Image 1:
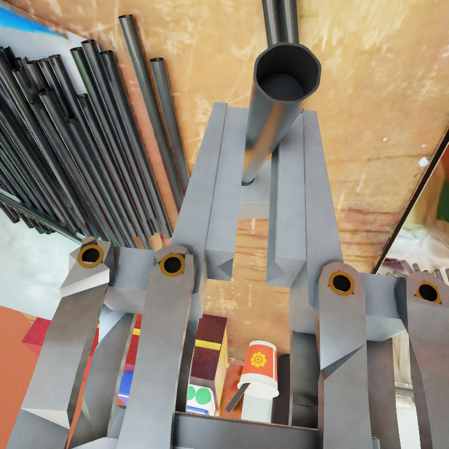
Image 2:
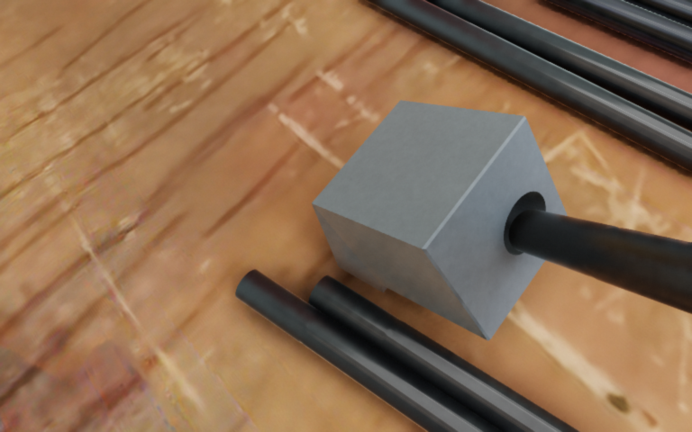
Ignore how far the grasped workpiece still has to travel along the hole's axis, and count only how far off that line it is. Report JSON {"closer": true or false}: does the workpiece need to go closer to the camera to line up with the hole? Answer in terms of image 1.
{"closer": false}

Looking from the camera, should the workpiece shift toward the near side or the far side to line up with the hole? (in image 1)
Far side

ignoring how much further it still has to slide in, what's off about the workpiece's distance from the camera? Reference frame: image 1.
it's too close

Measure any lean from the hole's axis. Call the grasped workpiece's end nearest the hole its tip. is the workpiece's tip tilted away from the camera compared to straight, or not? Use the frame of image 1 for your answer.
yes

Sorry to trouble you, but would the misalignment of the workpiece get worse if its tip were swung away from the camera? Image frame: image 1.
Yes

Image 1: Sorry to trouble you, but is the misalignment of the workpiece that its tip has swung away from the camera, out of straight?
Yes

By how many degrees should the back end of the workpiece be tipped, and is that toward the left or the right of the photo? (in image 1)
2.9°, toward the left.

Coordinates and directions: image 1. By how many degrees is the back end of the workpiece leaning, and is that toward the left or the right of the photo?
2.9°, toward the right.

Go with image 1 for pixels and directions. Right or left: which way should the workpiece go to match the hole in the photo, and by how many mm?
Left, 2 mm
